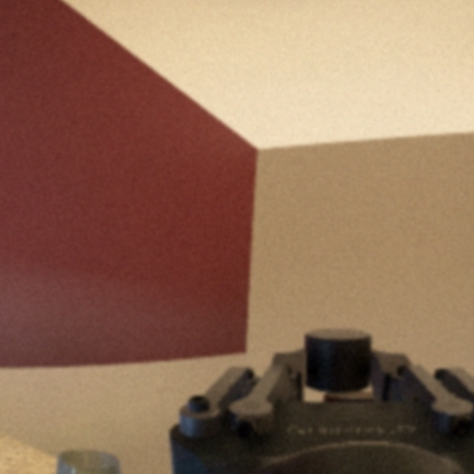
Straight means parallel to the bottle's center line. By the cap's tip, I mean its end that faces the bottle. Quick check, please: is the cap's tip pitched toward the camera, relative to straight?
No

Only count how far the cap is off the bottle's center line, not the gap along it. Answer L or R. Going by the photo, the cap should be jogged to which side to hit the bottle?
R

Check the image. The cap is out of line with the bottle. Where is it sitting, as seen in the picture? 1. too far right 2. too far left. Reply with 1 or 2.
2

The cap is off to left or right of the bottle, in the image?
Left
